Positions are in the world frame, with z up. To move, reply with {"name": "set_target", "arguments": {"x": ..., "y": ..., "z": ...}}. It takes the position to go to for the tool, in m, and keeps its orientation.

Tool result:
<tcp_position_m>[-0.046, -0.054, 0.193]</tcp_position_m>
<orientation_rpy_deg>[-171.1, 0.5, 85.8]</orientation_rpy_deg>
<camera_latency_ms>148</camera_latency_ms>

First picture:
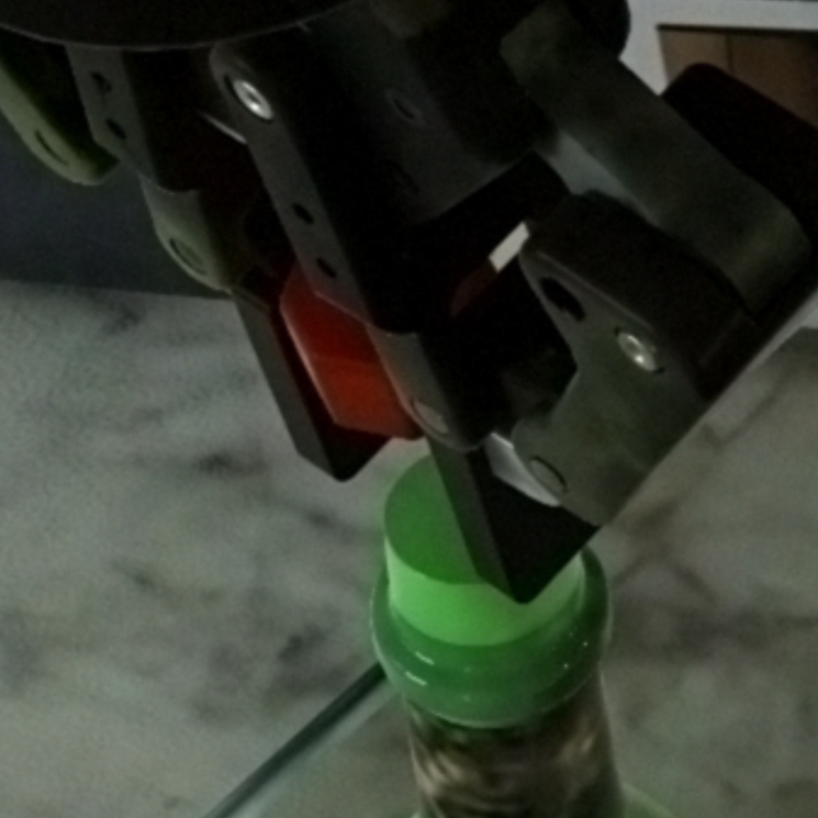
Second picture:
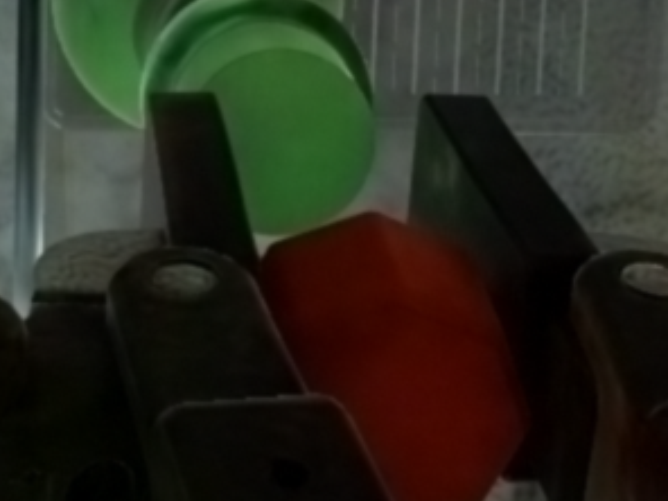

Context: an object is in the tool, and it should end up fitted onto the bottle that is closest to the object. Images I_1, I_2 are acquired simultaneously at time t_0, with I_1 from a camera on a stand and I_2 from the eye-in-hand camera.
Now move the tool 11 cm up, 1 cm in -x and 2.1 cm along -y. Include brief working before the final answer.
Now at [-0.046, -0.054, 0.193]
Move by [-0.010, -0.021, 0.110]
x: -0.046 - 0.010 = -0.056
y: -0.054 - 0.021 = -0.075
z: 0.193 + 0.110 = 0.303
Answer: {"name": "set_target", "arguments": {"x": -0.056, "y": -0.075, "z": 0.303}}
